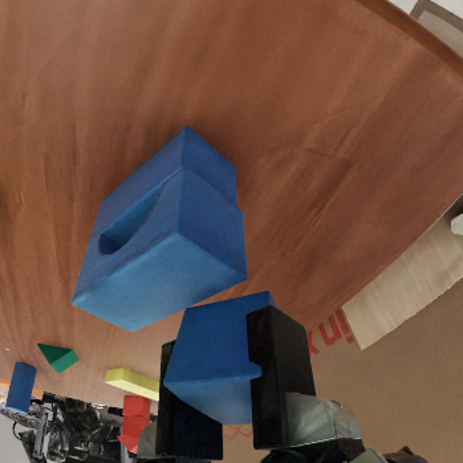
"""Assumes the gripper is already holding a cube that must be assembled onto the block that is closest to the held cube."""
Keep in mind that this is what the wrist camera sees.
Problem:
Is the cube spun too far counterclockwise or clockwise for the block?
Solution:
Clockwise

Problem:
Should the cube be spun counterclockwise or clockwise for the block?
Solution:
Counterclockwise

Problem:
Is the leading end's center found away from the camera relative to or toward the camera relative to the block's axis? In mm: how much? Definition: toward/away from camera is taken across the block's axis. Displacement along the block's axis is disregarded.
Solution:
away, 6 mm

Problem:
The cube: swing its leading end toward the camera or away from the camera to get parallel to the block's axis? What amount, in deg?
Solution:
toward, 11°

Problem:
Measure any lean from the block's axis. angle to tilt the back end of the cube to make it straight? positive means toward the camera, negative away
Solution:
-11°

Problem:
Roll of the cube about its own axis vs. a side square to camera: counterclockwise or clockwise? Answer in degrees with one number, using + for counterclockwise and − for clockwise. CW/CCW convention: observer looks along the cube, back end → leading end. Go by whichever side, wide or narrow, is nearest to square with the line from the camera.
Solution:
28

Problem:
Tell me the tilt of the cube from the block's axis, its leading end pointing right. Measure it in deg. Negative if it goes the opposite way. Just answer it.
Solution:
10

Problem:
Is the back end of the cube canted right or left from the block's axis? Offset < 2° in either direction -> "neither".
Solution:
left

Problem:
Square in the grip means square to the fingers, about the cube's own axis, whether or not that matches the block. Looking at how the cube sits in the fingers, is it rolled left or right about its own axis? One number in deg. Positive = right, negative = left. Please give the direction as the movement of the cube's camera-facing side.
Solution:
12
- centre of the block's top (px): [148, 295]
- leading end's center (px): [244, 327]
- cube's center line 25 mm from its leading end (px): [235, 393]
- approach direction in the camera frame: [-0.02, -0.69, 0.72]
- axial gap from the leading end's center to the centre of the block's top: 8 mm
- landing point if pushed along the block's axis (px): [243, 307]
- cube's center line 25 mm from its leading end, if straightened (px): [247, 399]
